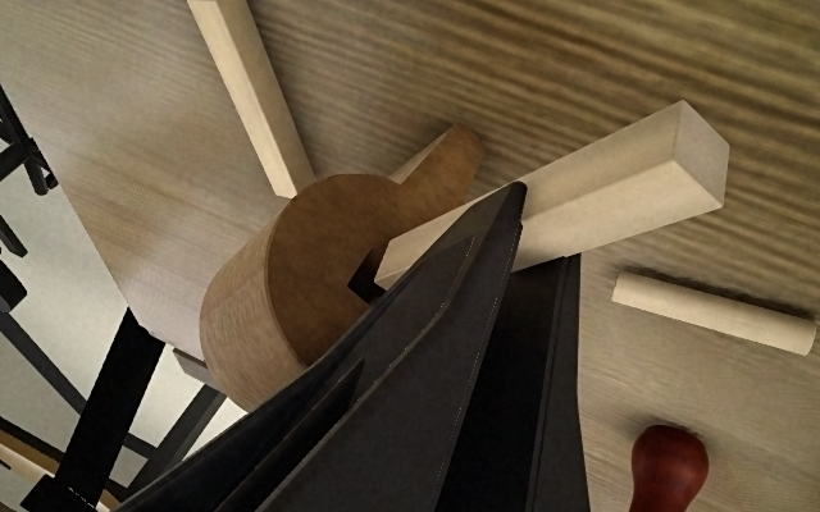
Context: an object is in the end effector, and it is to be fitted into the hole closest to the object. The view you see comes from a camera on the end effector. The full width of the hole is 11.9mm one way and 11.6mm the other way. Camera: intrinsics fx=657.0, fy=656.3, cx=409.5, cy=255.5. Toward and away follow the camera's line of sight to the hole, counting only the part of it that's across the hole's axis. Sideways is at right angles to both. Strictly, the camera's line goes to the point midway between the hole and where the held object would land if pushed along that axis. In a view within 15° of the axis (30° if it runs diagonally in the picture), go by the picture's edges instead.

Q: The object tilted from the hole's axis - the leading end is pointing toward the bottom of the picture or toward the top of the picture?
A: up
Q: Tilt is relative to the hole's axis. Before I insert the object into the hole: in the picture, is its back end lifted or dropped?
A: Dropped
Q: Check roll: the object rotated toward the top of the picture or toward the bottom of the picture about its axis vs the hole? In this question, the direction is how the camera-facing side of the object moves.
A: down
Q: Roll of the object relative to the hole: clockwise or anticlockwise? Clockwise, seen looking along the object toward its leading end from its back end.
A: anticlockwise
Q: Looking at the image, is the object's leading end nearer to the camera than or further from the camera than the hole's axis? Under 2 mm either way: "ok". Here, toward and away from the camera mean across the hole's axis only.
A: ok
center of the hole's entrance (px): (380, 282)
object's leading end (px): (400, 273)
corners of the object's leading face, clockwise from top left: (389, 239), (427, 264), (411, 307), (372, 282)
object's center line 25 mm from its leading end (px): (479, 241)
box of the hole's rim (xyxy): [346, 245, 412, 320]
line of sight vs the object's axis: 36°
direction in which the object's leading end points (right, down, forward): [-0.56, 0.24, 0.79]
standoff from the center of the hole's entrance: 0.76 cm
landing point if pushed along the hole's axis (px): (382, 282)
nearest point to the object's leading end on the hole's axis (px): (398, 272)
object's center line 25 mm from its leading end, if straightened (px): (473, 233)
